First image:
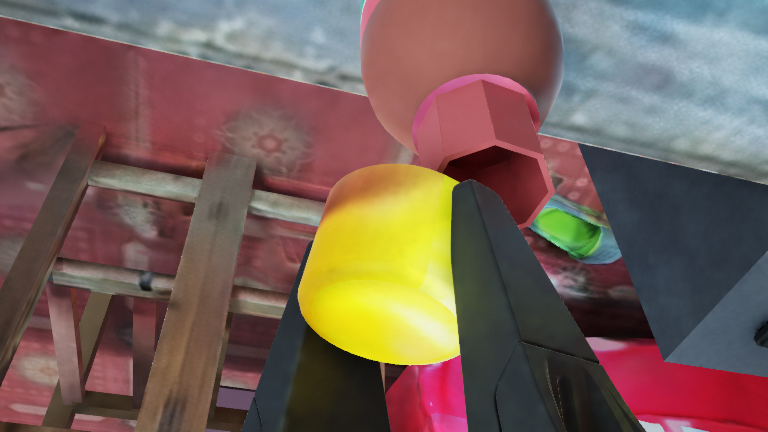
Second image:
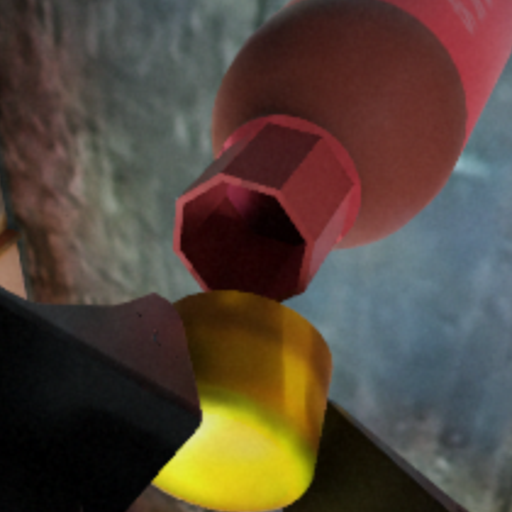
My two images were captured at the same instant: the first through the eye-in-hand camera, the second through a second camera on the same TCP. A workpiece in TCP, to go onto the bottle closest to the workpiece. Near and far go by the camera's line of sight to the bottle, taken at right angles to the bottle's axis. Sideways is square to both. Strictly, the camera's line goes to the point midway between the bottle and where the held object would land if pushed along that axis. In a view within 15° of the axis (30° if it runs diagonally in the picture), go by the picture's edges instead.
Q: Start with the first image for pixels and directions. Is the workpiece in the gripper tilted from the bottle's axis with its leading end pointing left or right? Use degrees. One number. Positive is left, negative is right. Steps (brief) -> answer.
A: Leading end at (408, 215)
20 mm back along its center line: (391, 295)
If it were straight, that would be at (414, 287)
The difference has a component of 24.1 px left
At about 5.32 px/mm, that's 24.1 / 5.32 = 4.5 mm
Its back end leans asin(4.5 / 20) = 13° that way, so its leading end points right
=> -13
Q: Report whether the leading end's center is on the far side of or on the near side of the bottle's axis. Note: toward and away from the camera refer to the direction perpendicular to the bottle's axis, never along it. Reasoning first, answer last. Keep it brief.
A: The first image: leading end at (408, 215), bottle at (489, 193)
The second image: leading end at (242, 348), bottle at (239, 245)
Let g be the gap along the axis, d the offset away from the first image's camera, and s the offset to the right in the first image
s ≈ -17.5 mm
In the first image it looks 0.9 mm out along the axis: 0.67 g + 0.74 d + 0.07 s = 0.9
In the second image it looks 14.8 mm out along the axis: 0.61 g - 0.66 d - 0.44 s = 14.8
Solving: g = 7.4 mm, d = -3.9 mm
=> near side
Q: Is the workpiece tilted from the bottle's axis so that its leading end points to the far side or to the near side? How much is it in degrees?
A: near side, 6°
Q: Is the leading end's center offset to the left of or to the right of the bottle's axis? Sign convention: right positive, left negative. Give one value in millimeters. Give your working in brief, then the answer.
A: Leading end at (408, 215), bottle at (489, 193)
Gap along the axis ≈ 7.5 mm
Pushed straight on, it lands at (406, 191)
Its miss has a component of 81.1 px left
Scale that way ≈ 4.64 px/mm
Offset = 81.1 / 4.64 = 17.5 mm
=> -17.5
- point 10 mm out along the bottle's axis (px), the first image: (495, 224)
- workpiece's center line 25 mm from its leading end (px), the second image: (211, 456)
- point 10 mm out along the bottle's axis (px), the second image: (217, 273)
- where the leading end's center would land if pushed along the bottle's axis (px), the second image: (256, 326)
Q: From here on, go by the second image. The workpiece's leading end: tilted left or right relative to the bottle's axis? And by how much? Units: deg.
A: left, 14°
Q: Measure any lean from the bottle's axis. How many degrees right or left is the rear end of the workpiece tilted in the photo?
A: 14° right.
